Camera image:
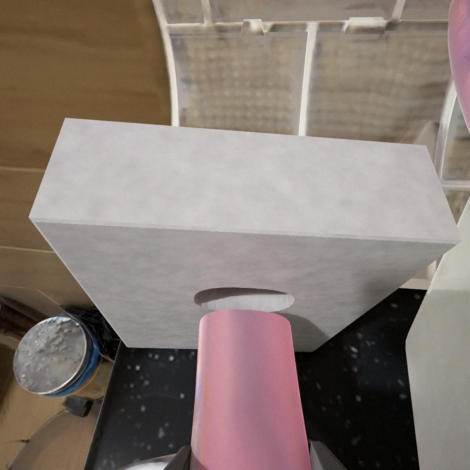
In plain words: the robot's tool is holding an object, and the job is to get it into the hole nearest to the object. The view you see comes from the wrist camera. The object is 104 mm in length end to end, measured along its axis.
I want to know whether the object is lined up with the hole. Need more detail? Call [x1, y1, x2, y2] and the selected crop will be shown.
[50, 180, 340, 470]
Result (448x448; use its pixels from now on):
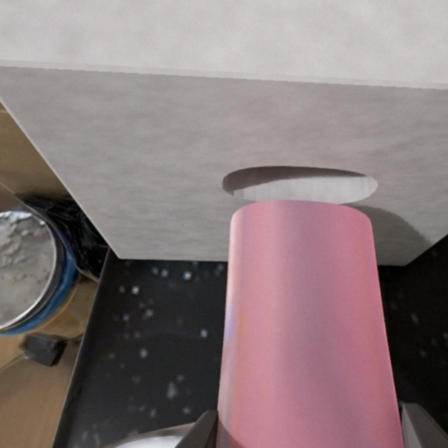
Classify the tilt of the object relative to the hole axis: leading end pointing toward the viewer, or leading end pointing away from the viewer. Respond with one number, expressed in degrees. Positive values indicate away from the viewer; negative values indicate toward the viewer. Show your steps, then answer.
If it were straight, the object would be seen about 74° from end-on
It's seen about 57° from end-on
Its back end leans 74 - 57 = 17° toward the viewer, so its leading end points away from the viewer
Answer: +17
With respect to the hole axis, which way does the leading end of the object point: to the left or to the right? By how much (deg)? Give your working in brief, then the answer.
Leading end at (300, 228)
30 mm back along its center line: (305, 355)
If it were straight, that would be at (302, 365)
The difference has a component of 3.1 px to the right
At about 4.75 px/mm, that's 3.1 / 4.75 = 0.7 mm
Its back end leans asin(0.7 / 30) = 1° that way, so its leading end points to the left
Answer: left, 1°
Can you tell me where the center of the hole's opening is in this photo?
(299, 187)
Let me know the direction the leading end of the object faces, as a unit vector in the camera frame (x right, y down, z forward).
[-0.01, -0.67, 0.74]
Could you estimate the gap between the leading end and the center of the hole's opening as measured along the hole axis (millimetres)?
10.3 mm
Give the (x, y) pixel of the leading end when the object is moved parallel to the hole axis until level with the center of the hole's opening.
(300, 187)
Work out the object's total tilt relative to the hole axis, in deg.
17°
